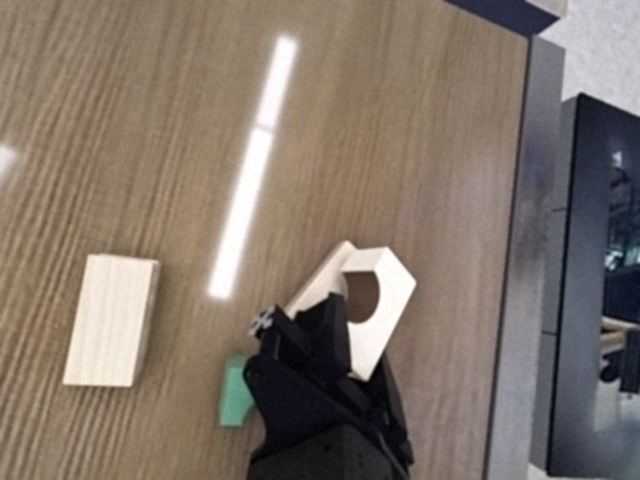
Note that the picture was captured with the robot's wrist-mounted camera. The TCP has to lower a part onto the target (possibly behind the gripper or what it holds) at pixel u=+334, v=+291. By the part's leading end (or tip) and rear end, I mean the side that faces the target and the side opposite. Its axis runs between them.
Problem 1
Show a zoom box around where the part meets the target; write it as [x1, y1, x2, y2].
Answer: [240, 180, 500, 440]
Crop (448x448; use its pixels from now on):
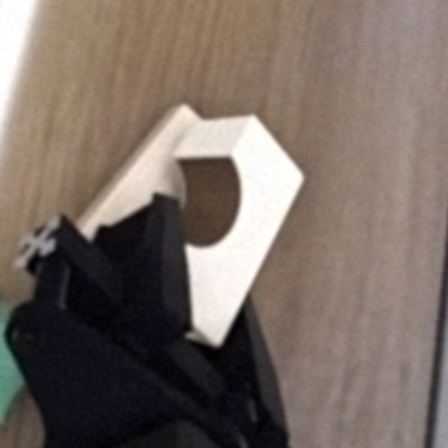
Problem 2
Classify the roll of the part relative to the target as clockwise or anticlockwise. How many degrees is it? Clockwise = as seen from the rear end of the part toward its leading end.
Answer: 0.3° anticlockwise
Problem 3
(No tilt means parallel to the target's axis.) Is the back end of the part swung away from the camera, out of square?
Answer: Yes
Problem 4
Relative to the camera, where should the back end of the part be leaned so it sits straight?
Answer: Toward the camera
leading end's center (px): (174, 220)
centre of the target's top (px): (163, 192)
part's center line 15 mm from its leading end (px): (206, 223)
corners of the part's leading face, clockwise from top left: (191, 122), (239, 176), (155, 327), (94, 274)
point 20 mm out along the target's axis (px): (184, 196)
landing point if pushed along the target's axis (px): (161, 216)
